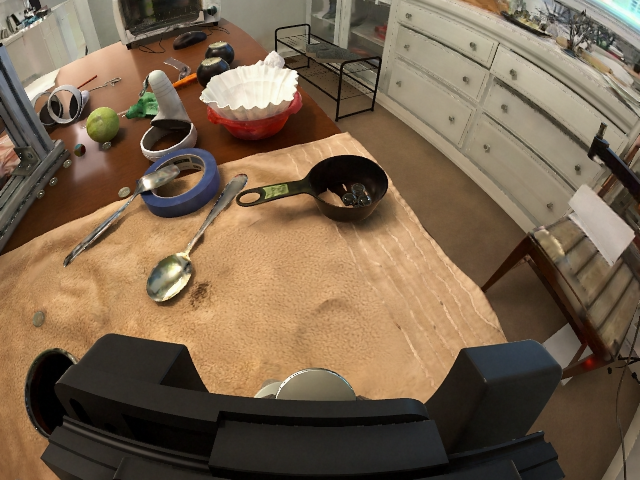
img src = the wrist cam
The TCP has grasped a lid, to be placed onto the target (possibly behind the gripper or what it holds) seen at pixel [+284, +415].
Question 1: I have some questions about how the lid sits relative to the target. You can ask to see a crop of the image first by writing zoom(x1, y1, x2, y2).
zoom(200, 250, 430, 480)
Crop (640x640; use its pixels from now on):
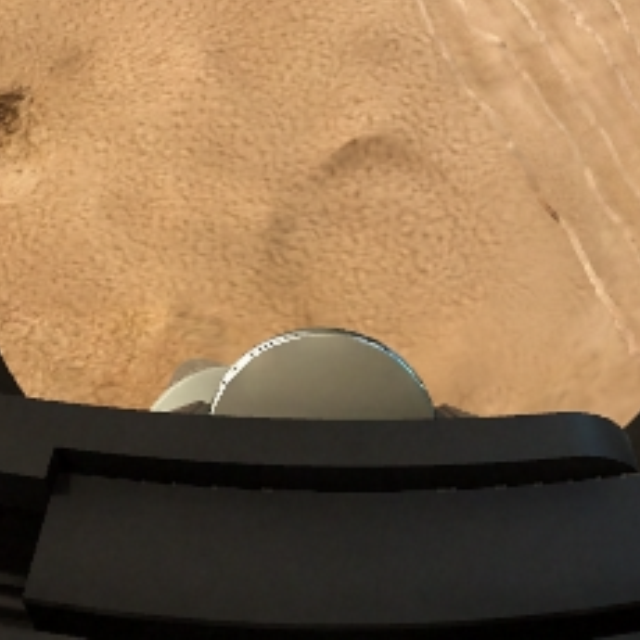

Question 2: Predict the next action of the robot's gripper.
Tilt the lid's tail end 10 degrees up in the image, pivoting on its leading end. Move the lid 16.7 mm left and 4.4 mm down in the image. Then guide it straight on.

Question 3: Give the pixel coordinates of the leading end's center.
(321, 438)

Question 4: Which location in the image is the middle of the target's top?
(233, 459)

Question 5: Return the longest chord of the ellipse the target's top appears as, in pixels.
201 px

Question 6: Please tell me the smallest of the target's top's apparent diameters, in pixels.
188 px

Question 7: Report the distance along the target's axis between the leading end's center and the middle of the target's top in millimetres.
Hard to tell from nearly end-on: probably 1 to 19 mm. A side view would settle it.

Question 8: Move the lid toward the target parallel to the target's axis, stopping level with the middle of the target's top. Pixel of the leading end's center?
(321, 439)
